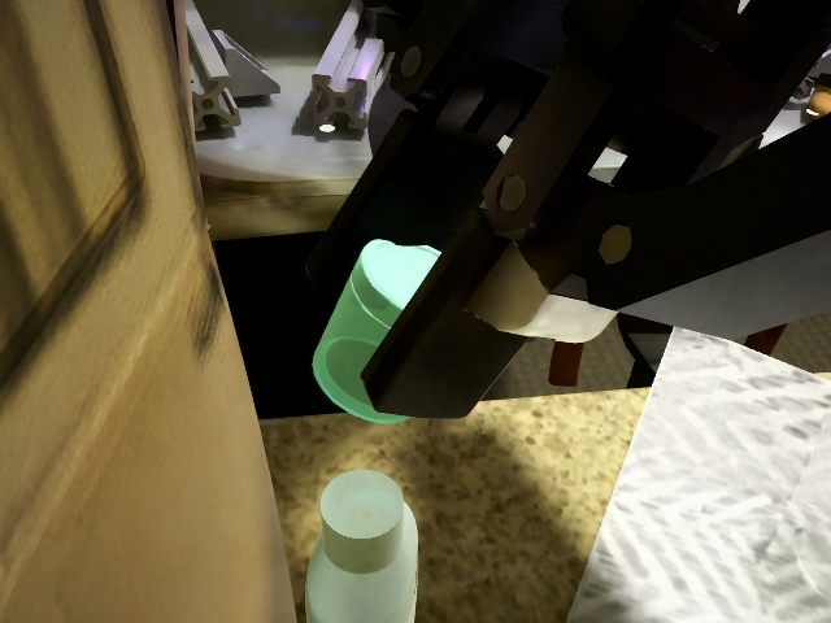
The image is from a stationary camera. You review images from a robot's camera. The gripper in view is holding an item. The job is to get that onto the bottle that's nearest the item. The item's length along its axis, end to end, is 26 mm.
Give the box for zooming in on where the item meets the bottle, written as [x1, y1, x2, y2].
[190, 190, 610, 610]
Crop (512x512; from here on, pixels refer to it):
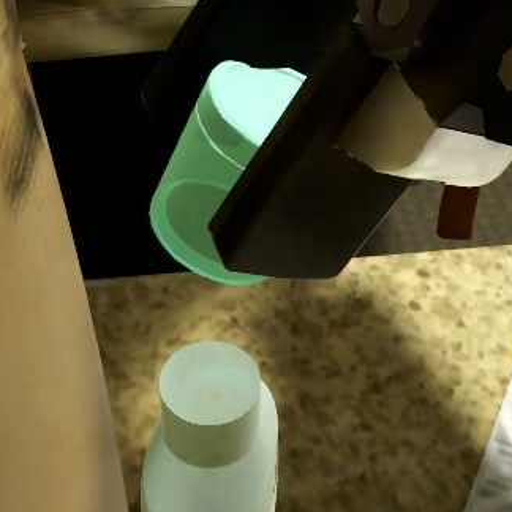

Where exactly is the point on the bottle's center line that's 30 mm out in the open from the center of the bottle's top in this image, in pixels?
(210, 263)

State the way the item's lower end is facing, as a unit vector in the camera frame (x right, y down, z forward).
[-0.39, 0.73, 0.56]

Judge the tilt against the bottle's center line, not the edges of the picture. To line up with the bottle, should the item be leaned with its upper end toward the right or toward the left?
Its upper end should be leaned toward the left.

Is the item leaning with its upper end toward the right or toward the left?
Its upper end is leaning toward the right.

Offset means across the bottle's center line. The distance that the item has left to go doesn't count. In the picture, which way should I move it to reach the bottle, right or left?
left

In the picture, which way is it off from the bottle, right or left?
right

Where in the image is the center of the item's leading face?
(217, 230)

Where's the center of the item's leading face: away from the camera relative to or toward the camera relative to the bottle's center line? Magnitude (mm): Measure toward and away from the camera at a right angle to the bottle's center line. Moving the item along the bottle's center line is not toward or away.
Away, 4.3 mm

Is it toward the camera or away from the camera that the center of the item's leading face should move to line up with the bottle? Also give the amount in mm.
Toward, 4.3 mm

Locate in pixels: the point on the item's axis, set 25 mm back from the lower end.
(282, 109)

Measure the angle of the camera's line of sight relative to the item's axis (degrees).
50°

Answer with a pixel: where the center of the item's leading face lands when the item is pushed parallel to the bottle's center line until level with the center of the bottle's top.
(216, 361)

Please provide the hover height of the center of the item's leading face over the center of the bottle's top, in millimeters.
32.7 mm

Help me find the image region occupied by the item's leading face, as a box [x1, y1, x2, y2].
[148, 179, 283, 286]

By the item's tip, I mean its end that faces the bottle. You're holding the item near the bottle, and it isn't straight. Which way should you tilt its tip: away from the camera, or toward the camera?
away

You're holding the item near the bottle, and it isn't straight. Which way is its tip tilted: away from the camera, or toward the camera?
toward

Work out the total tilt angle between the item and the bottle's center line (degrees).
21°
